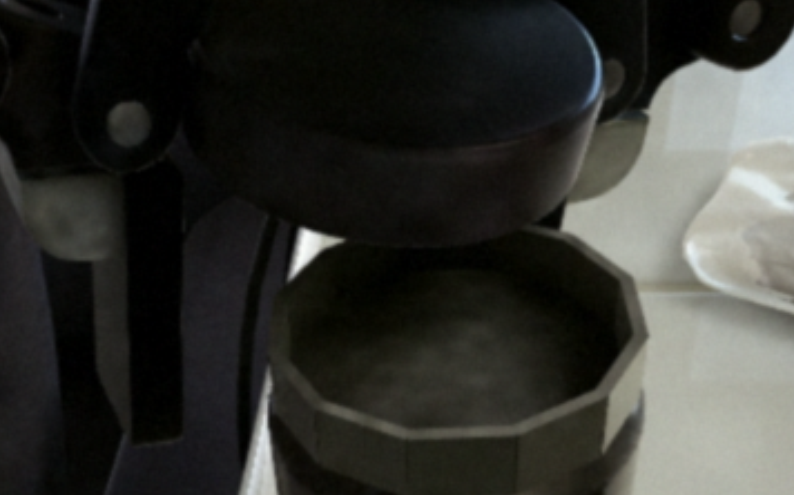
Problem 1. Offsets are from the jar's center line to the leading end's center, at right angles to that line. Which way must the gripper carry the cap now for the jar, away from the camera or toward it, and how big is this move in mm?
Toward the camera, 22.7 mm.
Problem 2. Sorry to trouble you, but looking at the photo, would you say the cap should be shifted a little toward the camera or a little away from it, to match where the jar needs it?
toward
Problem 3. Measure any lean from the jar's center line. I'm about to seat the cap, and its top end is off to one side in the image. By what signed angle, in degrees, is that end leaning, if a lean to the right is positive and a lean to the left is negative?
11.3°
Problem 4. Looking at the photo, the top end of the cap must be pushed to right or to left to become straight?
left
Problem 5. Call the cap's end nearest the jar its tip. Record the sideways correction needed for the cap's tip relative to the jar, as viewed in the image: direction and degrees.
Right, 11.3°
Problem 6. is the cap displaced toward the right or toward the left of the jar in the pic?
toward the left
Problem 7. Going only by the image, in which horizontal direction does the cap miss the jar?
Leftward
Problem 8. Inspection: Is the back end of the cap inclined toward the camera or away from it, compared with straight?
The back end is inclined 3.0° toward the camera.
